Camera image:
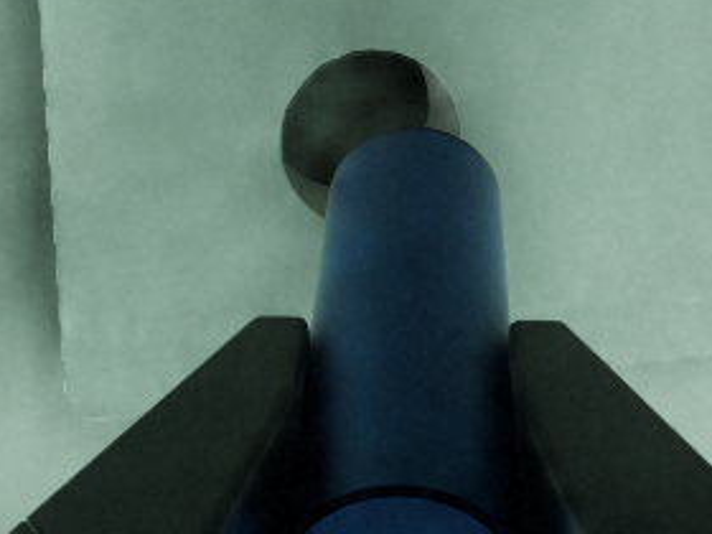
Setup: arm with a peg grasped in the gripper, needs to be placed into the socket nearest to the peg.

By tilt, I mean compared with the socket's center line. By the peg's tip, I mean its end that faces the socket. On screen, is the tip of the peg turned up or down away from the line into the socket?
up
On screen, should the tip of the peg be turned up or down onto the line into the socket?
down
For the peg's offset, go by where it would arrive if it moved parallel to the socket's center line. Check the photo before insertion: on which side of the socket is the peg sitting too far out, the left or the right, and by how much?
The right, 3.2 mm
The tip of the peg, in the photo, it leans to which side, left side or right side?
right
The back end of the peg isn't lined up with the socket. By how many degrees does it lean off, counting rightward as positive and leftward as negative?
-12°
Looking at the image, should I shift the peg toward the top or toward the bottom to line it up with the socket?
Shift it toward the top of the image.
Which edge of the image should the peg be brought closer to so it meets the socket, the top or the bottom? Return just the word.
top
